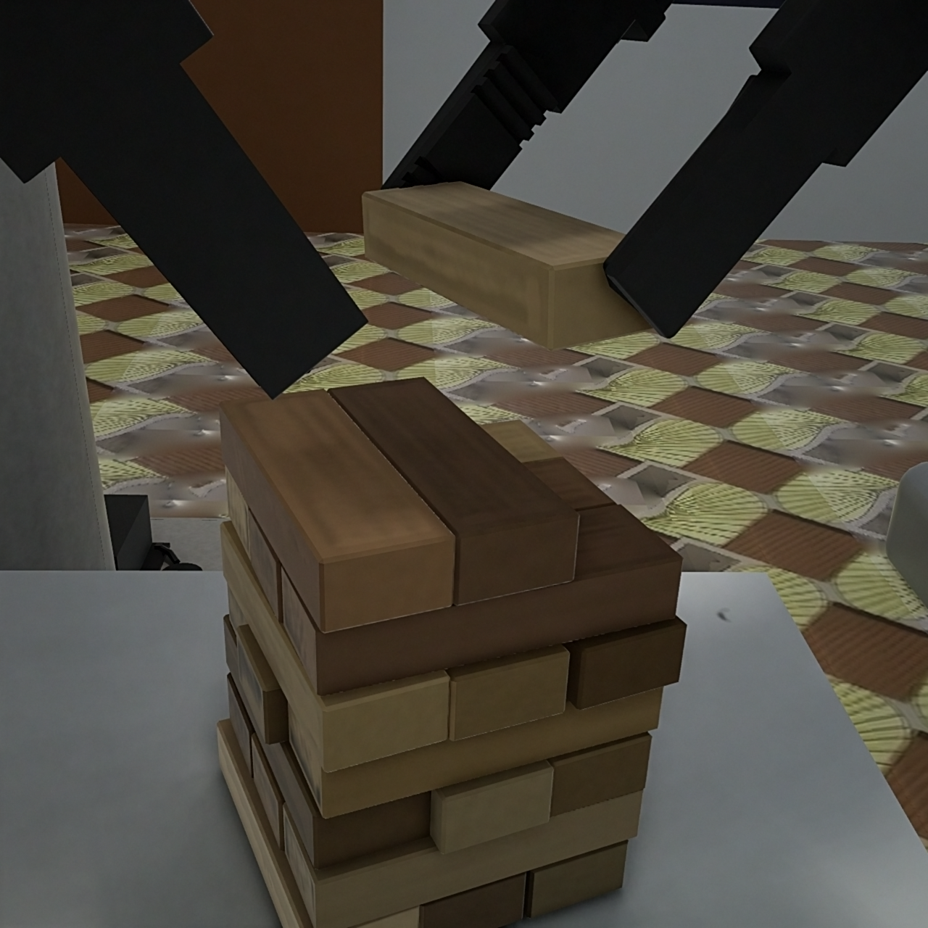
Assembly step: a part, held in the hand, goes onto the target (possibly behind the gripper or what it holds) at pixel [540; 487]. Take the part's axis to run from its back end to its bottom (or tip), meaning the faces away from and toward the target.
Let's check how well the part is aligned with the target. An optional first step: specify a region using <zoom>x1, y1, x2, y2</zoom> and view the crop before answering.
<zoom>270, 100, 830, 660</zoom>
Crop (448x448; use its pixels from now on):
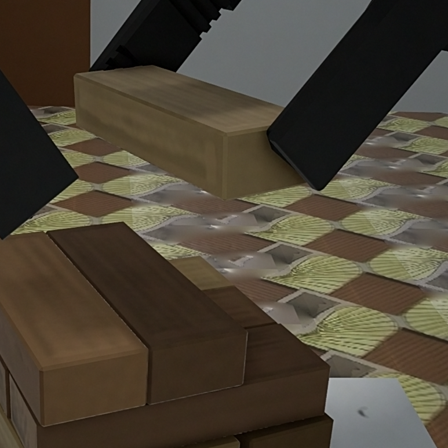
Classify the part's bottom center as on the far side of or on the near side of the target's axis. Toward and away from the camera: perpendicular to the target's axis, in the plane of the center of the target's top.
Near side
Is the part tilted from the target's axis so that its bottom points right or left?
Right
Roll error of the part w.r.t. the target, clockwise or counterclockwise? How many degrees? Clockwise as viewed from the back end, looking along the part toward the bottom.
6° counterclockwise
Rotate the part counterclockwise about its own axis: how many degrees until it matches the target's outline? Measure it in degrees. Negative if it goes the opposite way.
-6
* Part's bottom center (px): (182, 152)
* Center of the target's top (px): (216, 309)
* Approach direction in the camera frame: [-0.03, 0.90, 0.42]
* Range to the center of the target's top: 21.4 cm
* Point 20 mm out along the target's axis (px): (221, 233)
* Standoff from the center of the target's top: 39.8 mm
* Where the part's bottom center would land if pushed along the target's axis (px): (174, 312)
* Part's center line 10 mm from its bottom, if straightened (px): (184, 107)
